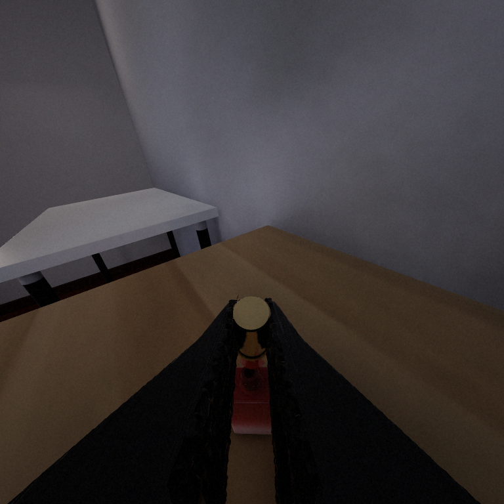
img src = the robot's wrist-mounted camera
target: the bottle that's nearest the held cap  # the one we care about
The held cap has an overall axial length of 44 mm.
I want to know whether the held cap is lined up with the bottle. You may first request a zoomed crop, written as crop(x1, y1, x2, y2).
crop(210, 260, 340, 390)
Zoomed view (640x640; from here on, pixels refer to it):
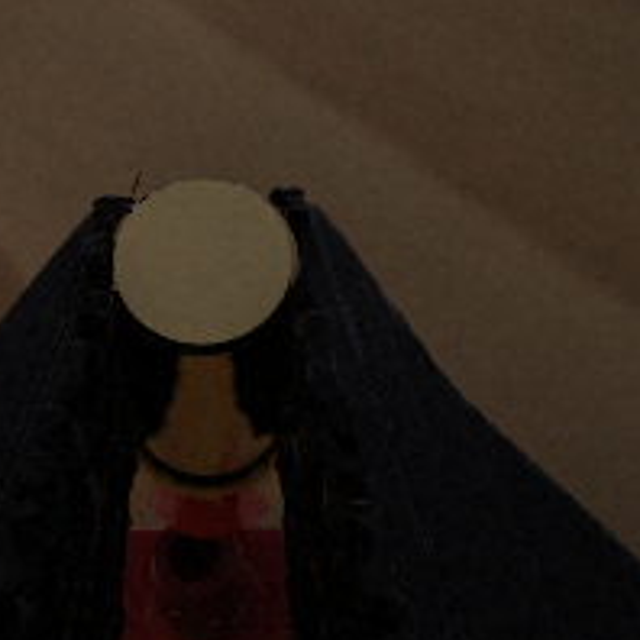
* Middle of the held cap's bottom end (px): [210, 450]
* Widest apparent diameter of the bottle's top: 89 px
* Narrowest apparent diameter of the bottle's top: 81 px
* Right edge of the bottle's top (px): [237, 543]
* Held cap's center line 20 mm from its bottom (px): [207, 377]
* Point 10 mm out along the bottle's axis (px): [184, 501]
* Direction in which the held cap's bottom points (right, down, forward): [0.02, 0.70, 0.71]
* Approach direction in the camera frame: [0.12, 0.88, 0.46]
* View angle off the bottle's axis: 32 deg
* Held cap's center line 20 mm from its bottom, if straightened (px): [187, 320]
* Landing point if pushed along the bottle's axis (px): [228, 553]

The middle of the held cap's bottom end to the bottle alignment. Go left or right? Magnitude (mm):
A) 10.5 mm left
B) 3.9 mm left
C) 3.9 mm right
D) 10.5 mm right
B

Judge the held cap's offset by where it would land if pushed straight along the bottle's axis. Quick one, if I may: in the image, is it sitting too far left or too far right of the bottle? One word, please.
right

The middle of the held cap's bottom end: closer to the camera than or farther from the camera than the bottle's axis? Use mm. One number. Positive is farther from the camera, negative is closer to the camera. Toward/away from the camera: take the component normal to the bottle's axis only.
-0.9

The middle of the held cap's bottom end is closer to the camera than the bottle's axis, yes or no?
Yes

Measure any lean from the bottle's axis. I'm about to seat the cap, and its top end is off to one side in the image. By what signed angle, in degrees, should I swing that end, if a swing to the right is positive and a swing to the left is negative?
-2°

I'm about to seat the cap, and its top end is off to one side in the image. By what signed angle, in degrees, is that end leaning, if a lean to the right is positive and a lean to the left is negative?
2°

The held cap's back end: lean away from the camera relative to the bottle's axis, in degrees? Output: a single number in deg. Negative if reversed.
-19
